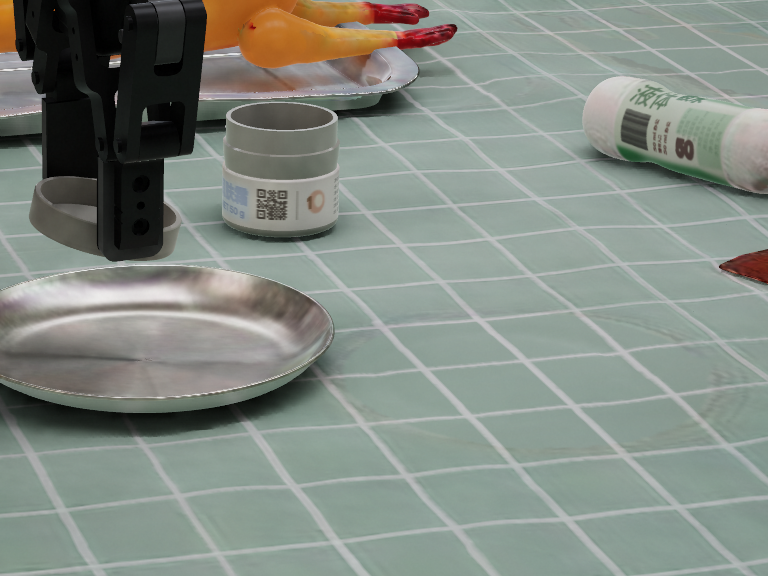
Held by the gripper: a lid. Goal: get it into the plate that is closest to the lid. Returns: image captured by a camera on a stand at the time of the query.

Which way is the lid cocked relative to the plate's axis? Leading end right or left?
left
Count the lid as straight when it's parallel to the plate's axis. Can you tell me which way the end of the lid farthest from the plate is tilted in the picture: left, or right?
Right
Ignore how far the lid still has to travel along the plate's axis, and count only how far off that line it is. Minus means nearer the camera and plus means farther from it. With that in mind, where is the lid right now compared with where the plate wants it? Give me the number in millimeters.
-4.7 mm
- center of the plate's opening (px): (140, 330)
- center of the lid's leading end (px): (101, 233)
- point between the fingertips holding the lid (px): (101, 213)
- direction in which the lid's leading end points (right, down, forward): [-0.25, 0.92, 0.30]
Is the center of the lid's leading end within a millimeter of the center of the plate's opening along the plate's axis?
no
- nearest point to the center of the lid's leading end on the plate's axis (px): (141, 229)
